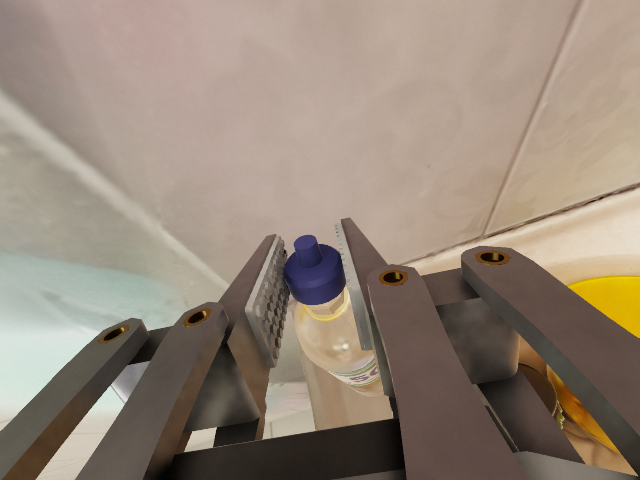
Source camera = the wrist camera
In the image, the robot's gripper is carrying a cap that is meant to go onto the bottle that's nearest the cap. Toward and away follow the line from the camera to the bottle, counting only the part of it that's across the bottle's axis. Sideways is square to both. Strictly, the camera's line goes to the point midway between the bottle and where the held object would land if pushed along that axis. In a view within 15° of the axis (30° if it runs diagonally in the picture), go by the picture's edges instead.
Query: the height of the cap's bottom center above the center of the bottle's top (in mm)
7 mm

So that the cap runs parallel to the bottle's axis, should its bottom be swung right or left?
right

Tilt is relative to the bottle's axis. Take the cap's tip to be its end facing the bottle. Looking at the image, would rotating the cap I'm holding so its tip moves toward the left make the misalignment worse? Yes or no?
Yes

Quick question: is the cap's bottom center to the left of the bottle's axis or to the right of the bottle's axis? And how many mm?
right, 1 mm

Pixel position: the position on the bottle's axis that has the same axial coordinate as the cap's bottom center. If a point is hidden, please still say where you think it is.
(317, 282)

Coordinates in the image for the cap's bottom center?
(317, 281)

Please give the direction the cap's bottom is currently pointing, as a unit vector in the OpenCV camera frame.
[0.22, 0.78, 0.59]

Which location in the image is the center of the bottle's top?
(321, 289)

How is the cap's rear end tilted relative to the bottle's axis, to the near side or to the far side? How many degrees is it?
far side, 13°

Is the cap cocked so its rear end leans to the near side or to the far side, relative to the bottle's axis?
far side

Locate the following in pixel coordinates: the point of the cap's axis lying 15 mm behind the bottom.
(309, 255)
